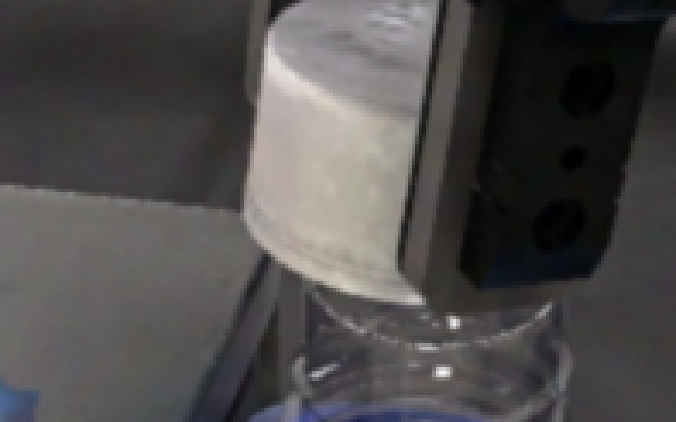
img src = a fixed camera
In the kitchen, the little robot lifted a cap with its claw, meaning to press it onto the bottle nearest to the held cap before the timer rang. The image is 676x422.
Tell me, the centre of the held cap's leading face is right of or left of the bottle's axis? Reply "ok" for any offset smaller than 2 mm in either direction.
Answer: left
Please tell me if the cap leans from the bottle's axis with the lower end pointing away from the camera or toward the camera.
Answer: toward
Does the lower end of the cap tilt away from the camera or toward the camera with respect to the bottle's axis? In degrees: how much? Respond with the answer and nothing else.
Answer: toward, 1.6°
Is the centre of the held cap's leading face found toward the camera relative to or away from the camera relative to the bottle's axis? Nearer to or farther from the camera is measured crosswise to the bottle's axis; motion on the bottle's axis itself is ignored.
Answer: toward
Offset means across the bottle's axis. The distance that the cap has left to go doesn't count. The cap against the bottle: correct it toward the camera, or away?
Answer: away
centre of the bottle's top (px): [434, 275]
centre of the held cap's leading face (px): [408, 221]
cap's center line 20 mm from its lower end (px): [428, 72]
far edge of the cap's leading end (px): [410, 148]
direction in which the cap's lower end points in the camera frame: [-0.10, 0.86, 0.50]
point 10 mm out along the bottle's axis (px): [435, 206]
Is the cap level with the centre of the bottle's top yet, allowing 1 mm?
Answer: no
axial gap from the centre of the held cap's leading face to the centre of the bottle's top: 9 mm
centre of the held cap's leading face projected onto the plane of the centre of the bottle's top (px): [407, 282]
